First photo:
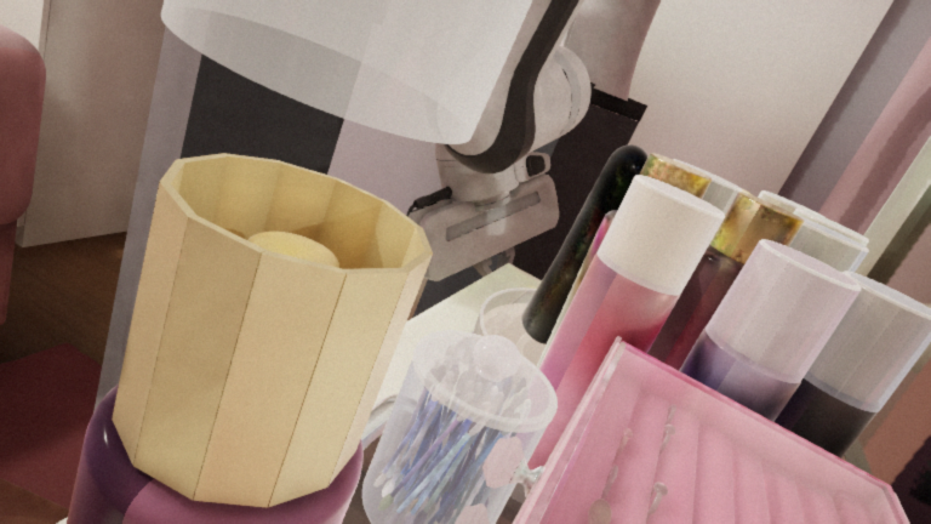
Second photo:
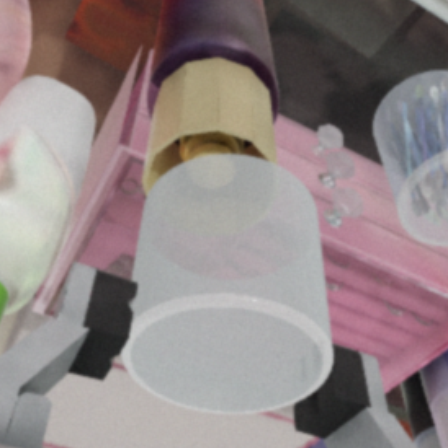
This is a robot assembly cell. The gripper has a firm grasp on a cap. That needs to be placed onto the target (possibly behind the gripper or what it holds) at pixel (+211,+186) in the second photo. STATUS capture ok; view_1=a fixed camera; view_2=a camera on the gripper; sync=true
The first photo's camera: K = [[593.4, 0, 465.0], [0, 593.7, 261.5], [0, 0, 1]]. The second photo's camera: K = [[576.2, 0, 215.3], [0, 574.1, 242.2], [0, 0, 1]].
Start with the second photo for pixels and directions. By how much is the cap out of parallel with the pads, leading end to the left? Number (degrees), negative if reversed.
0

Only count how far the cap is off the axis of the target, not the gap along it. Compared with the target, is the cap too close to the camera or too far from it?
Too close

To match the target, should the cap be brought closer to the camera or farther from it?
Farther

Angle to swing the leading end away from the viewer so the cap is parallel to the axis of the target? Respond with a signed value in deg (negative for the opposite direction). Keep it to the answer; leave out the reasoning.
3

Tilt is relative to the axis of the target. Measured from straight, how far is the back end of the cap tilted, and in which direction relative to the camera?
3°, away from the camera
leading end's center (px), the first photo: (330, 75)
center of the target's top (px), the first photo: (307, 207)
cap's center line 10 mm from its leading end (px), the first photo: (351, 12)
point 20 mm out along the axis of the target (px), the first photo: (343, 88)
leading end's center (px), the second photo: (229, 223)
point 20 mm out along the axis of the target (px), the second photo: (210, 229)
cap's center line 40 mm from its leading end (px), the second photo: (224, 342)
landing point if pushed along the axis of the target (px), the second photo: (229, 179)
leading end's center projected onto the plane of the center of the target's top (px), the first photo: (296, 191)

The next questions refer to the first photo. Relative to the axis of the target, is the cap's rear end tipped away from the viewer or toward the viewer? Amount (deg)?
toward, 2°

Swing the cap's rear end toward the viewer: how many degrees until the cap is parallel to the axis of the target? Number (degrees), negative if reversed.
-2
